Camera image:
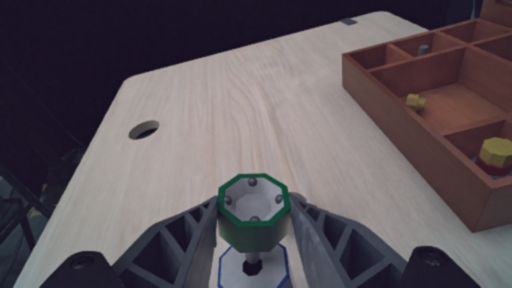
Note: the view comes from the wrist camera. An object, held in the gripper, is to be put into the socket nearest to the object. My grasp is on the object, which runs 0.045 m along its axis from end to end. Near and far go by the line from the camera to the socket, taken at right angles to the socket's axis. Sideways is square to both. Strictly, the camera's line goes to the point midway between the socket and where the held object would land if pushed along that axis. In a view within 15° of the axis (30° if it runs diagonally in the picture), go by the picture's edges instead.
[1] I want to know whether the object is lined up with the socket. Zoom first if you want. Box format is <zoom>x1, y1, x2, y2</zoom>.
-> <zoom>200, 188, 300, 288</zoom>
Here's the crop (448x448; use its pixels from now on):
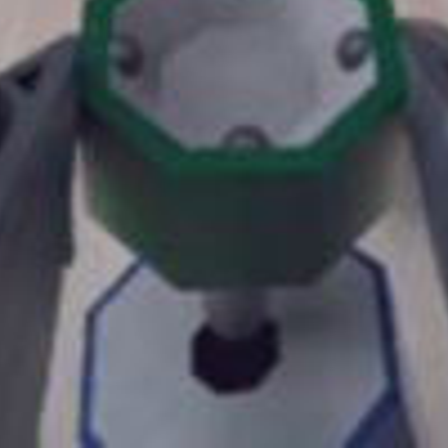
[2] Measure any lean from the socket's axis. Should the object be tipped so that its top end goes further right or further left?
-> left
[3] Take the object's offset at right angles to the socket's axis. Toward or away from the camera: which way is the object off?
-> Away from the camera
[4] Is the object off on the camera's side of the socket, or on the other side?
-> the other side
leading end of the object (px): [234, 319]
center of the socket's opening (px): [235, 348]
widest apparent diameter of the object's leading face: 57 px
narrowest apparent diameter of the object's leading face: 52 px
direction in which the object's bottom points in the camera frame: [-0.02, 0.81, 0.58]
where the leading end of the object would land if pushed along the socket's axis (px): [237, 324]
